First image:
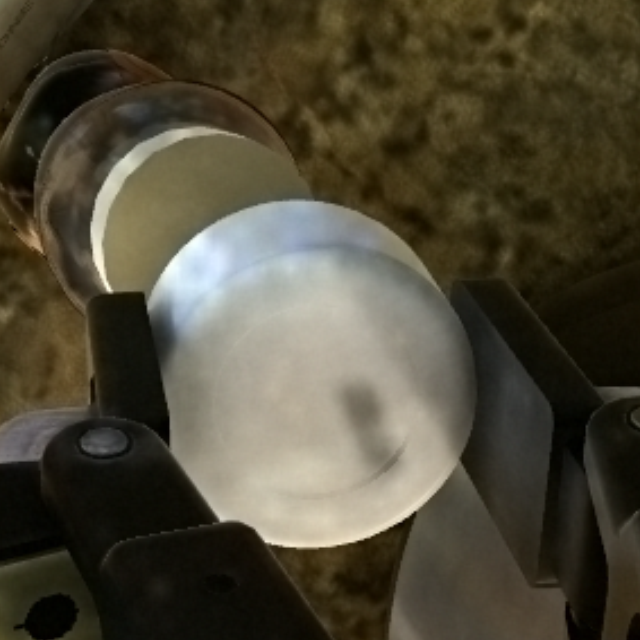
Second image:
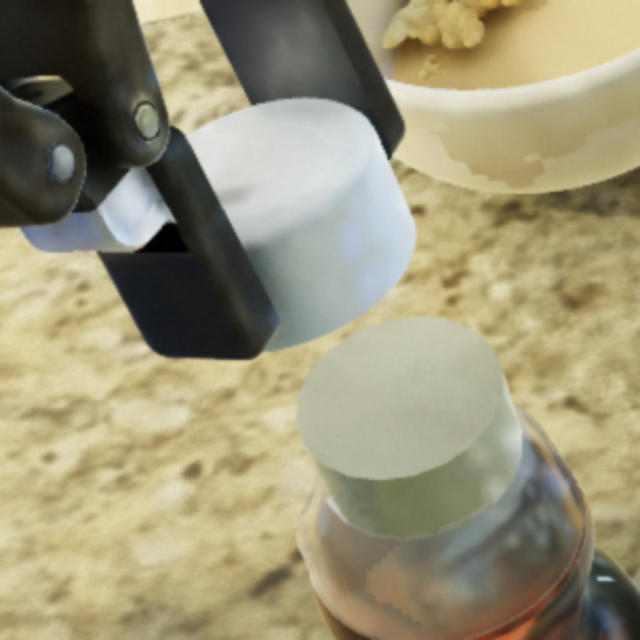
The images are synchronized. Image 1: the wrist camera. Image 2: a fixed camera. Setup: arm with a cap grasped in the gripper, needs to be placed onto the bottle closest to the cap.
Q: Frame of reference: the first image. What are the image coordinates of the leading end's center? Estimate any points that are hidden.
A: (291, 348)
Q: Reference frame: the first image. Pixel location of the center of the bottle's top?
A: (213, 246)
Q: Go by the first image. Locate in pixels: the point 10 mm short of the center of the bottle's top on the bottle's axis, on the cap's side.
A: (226, 257)
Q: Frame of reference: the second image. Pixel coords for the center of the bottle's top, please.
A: (398, 395)
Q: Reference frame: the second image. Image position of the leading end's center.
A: (290, 267)
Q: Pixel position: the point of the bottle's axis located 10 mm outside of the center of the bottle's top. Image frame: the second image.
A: (384, 355)
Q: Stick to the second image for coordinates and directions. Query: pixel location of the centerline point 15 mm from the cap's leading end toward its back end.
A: (260, 192)
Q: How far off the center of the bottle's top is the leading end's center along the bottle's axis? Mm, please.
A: 33 mm
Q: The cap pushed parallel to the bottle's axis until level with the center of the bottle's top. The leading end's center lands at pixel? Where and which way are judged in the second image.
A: (342, 403)
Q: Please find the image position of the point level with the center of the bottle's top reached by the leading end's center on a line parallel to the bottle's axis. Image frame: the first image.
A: (237, 300)
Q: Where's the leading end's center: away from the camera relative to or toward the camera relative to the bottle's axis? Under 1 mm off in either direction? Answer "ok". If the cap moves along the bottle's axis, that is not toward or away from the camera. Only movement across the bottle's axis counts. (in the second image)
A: Away
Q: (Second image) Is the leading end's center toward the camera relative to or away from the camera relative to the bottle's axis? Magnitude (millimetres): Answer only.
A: Away, 3 mm
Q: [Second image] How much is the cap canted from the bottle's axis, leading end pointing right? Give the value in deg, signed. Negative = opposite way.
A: 1
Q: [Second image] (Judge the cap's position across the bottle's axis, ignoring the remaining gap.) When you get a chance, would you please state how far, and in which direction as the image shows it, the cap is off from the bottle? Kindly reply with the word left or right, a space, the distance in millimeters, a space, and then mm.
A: left 9 mm
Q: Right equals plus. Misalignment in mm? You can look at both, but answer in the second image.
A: -9 mm
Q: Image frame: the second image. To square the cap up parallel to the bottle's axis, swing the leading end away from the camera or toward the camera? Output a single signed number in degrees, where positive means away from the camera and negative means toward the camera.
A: 9
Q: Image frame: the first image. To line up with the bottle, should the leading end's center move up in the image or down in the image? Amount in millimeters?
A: Up, 9 mm
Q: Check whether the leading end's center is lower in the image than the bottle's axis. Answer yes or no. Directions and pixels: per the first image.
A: Yes
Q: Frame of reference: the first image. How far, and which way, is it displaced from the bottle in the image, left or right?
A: 4 mm right
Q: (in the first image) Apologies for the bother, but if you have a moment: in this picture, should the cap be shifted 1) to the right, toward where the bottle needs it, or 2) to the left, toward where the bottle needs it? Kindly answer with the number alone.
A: 2
